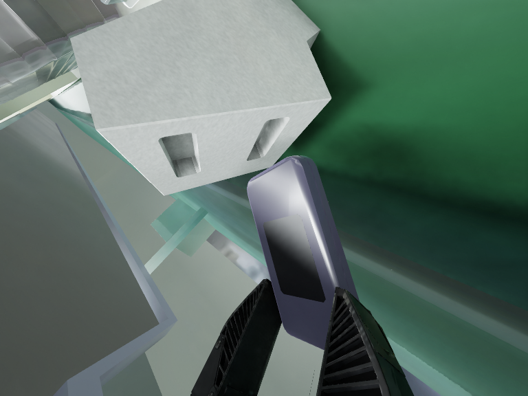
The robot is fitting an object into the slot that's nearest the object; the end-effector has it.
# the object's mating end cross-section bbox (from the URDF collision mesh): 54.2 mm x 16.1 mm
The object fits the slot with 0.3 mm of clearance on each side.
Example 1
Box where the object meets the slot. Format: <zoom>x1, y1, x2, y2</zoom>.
<zoom>70, 76, 390, 396</zoom>
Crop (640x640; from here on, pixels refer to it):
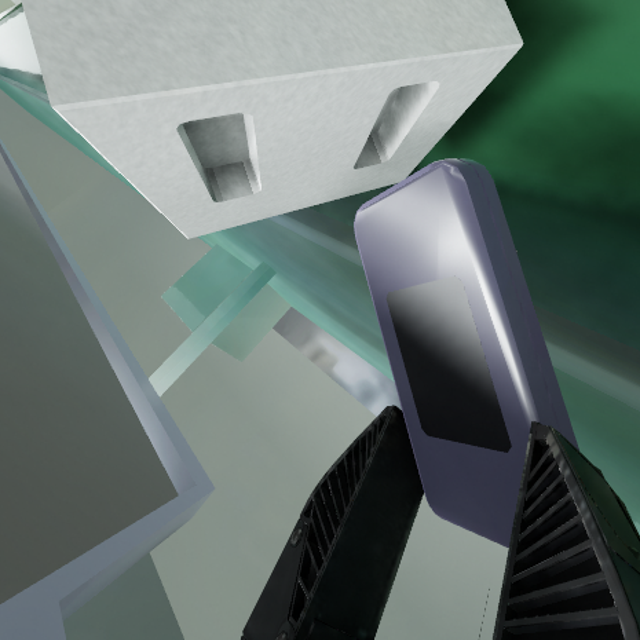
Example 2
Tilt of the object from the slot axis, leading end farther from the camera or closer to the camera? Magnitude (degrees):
farther, 1°
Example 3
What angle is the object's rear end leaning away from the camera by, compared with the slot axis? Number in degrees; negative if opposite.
-1
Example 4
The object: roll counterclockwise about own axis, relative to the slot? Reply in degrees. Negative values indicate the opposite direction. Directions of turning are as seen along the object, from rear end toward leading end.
-21
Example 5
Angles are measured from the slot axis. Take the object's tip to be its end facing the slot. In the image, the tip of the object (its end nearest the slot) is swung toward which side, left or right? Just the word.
right
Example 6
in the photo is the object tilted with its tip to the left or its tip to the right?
right
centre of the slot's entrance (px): (389, 133)
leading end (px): (407, 183)
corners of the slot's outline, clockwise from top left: (392, 88), (444, 79), (388, 161), (351, 170)
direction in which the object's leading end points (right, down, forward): [-0.27, -0.96, 0.11]
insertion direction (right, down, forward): [-0.35, -0.93, 0.10]
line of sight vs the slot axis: 68°
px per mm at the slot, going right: 2.9
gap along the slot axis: 20.0 mm
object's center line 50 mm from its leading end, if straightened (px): (463, 327)
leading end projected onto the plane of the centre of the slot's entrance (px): (386, 129)
